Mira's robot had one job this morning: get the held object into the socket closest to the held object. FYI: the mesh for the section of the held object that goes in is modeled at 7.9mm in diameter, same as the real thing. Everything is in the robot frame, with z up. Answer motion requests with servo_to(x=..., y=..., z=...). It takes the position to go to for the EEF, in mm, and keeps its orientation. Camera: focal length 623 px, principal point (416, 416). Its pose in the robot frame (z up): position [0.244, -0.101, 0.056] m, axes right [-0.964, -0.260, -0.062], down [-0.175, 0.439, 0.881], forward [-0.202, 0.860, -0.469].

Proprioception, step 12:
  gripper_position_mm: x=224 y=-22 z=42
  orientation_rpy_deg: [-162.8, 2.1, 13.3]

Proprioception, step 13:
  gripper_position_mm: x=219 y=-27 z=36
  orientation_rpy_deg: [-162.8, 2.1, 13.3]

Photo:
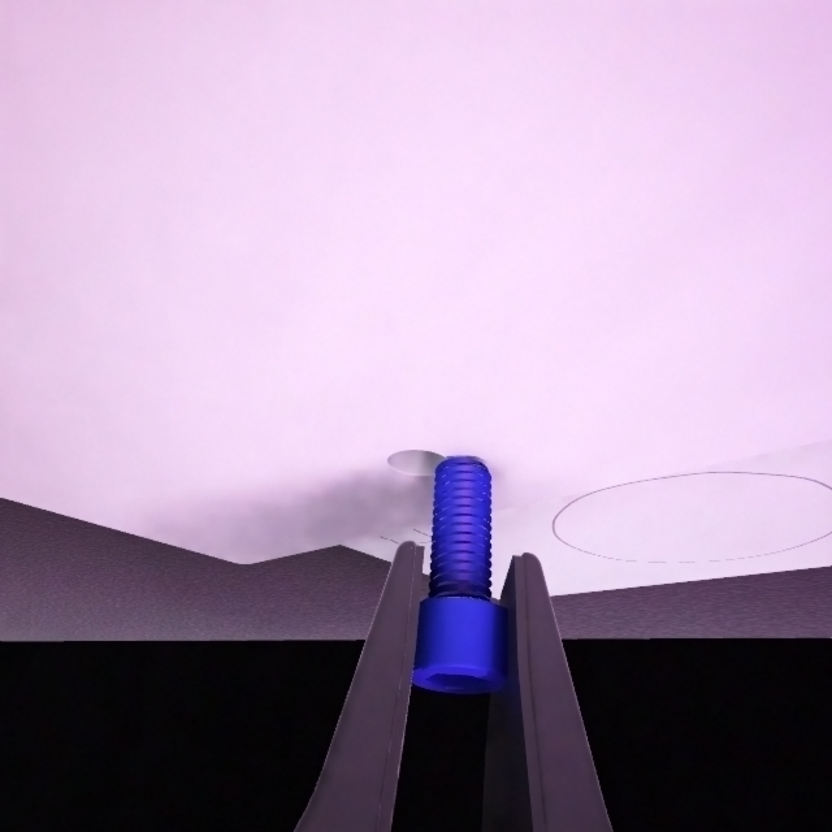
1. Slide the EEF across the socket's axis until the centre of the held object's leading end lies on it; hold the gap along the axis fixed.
servo_to(x=225, y=-25, z=36)
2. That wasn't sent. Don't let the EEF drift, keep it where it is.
servo_to(x=219, y=-27, z=36)
